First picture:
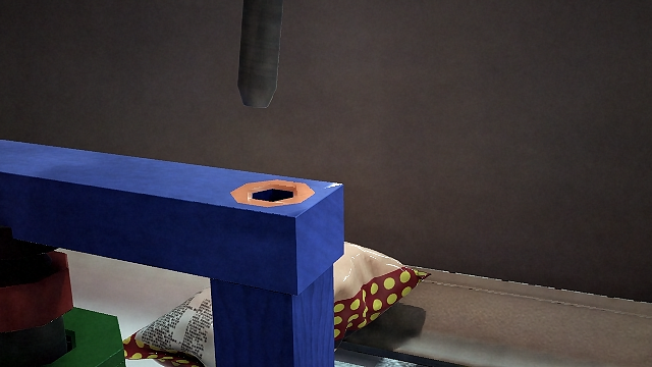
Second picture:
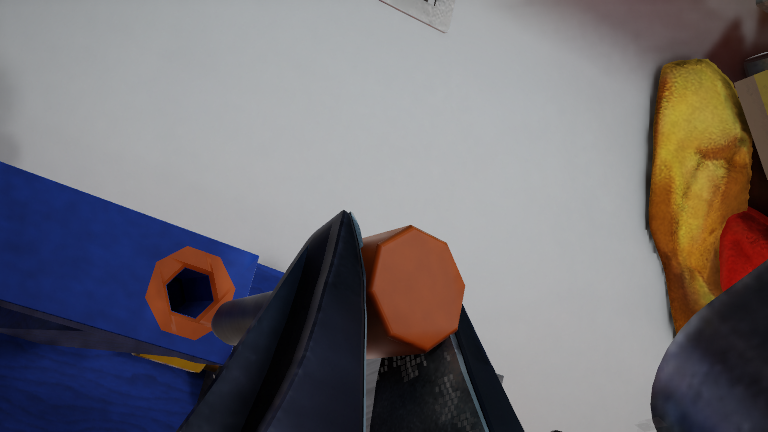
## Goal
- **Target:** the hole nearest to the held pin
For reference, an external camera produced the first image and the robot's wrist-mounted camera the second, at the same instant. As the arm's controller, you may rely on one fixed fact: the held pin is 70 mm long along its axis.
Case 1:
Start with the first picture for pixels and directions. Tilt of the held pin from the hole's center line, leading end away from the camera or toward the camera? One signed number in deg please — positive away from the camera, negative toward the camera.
-3.7
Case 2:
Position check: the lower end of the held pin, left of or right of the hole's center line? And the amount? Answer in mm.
3.6 mm left
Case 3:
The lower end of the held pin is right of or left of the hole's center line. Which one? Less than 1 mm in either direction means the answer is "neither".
left
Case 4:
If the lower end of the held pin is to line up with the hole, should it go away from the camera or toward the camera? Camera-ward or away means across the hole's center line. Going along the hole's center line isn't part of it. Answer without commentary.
away
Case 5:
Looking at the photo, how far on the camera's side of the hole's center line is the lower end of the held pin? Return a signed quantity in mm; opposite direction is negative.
7.2
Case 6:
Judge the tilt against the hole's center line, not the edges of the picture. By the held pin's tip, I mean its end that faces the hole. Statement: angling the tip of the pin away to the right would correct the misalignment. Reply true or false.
true
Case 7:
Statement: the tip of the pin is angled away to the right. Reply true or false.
false
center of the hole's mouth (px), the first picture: x=272, y=192
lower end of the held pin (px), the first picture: x=255, y=106
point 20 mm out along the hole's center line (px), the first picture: x=270, y=122
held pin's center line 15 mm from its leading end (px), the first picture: x=260, y=47
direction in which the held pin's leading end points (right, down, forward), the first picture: [-0.10, 0.97, 0.23]
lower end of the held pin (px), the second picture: x=223, y=324
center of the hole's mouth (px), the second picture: x=191, y=293
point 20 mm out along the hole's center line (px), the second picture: x=221, y=290
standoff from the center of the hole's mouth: 26.1 mm
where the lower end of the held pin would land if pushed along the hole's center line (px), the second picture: x=183, y=324
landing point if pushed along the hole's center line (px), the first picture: x=259, y=201
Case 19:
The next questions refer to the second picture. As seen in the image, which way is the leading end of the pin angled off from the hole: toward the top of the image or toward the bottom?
bottom
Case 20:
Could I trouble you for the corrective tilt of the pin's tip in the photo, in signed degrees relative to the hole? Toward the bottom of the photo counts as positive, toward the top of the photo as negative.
-5.0°
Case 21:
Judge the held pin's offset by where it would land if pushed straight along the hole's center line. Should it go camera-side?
No.
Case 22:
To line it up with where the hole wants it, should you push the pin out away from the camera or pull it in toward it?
Push out
